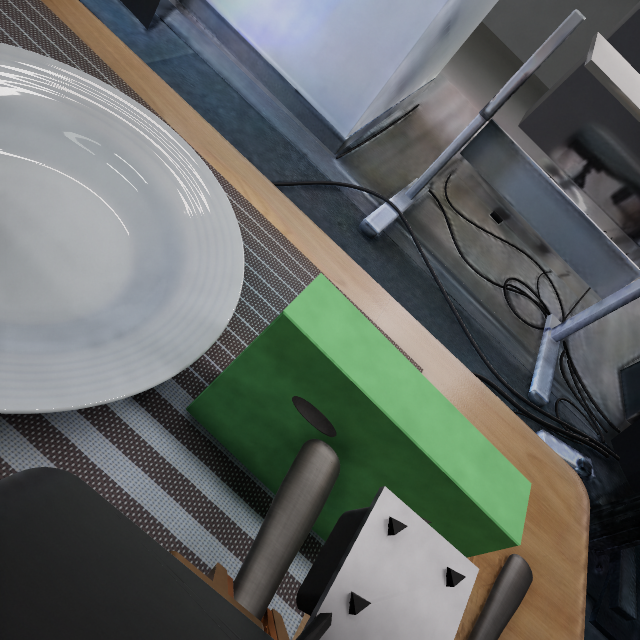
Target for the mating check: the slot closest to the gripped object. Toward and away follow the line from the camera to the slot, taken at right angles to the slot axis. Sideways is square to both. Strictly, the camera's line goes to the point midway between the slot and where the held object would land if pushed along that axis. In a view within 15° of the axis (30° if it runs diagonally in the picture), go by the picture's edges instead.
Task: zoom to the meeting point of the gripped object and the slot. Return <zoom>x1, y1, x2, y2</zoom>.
<zoom>180, 330, 440, 590</zoom>
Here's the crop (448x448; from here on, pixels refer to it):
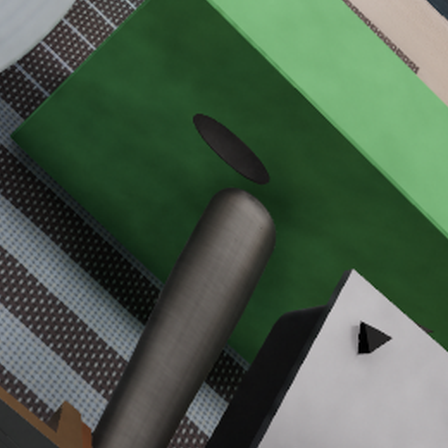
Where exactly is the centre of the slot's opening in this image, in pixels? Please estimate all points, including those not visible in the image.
(231, 149)
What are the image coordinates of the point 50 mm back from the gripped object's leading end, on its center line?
(162, 374)
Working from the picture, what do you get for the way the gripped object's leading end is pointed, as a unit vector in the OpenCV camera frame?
[0.39, -0.51, 0.77]
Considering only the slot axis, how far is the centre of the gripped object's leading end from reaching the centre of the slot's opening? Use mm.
3.7 mm
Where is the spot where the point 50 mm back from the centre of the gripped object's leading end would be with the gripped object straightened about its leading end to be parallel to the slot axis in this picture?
(149, 371)
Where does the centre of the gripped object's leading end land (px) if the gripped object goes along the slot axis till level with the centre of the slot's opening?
(261, 189)
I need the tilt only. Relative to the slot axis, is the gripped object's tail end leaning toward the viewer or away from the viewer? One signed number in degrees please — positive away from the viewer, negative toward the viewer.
-2.3
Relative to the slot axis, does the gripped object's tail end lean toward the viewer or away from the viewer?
toward
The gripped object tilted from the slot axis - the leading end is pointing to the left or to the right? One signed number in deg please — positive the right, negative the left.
-2.8
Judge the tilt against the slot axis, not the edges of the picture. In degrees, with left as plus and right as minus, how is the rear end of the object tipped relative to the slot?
-2.8°
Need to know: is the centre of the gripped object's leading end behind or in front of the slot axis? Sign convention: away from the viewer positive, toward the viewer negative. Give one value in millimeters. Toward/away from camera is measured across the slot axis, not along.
6.3
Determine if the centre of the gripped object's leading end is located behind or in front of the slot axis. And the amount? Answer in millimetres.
behind, 6.3 mm
